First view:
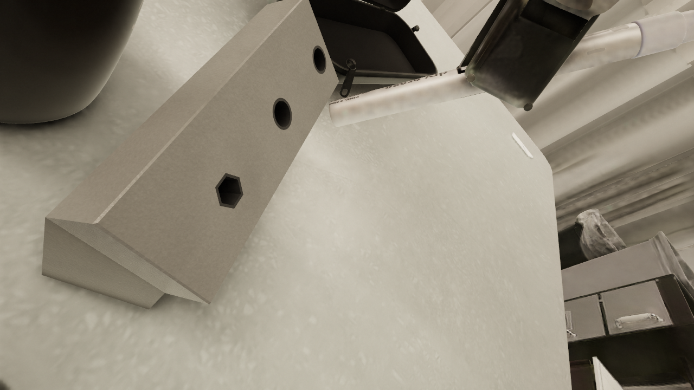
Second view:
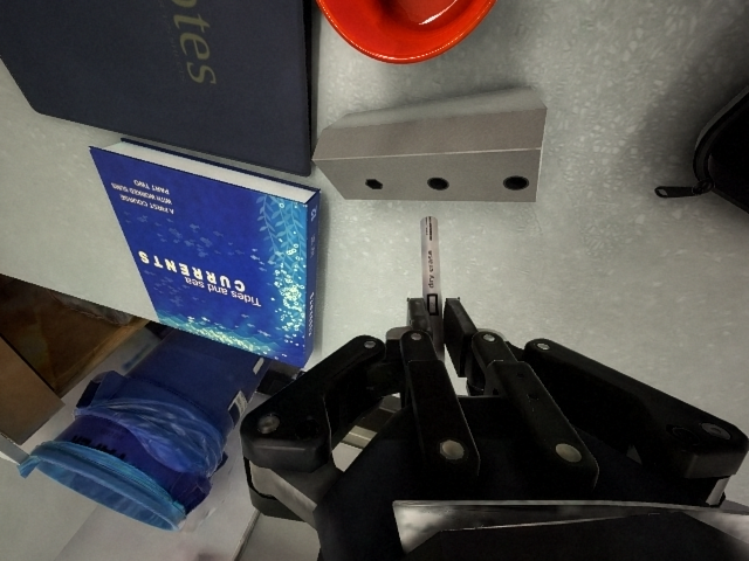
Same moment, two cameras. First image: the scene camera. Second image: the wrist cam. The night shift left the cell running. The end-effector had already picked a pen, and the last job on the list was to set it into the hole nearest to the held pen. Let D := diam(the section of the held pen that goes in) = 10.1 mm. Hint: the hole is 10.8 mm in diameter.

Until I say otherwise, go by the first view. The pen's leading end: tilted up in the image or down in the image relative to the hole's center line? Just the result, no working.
Down
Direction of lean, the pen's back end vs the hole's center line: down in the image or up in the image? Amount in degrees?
Up, 8.8 degrees
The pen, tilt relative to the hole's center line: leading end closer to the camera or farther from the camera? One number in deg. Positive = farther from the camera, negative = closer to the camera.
-11.6
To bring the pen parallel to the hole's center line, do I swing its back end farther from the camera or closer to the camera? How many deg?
Closer, 11.6 degrees
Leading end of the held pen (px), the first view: (333, 114)
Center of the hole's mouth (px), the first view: (282, 114)
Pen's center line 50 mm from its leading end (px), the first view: (466, 81)
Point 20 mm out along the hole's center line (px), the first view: (323, 110)
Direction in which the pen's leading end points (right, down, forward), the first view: [-0.94, 0.16, 0.29]
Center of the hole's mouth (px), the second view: (438, 183)
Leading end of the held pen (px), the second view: (428, 220)
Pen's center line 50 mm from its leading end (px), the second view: (432, 301)
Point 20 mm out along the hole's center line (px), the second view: (431, 213)
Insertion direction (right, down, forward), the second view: [0.25, -0.94, 0.25]
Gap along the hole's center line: 24.0 mm
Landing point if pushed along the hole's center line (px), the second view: (437, 185)
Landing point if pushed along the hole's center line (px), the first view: (283, 118)
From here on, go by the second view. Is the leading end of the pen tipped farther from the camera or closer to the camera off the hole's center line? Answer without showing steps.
Farther
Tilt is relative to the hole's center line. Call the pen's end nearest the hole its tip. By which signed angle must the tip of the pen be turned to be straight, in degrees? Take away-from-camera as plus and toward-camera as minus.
-5.6°
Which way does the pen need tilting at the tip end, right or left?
Right
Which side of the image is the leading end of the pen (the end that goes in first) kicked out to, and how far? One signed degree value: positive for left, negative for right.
13.4°
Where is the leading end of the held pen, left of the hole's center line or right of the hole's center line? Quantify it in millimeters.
Left, 0.3 mm
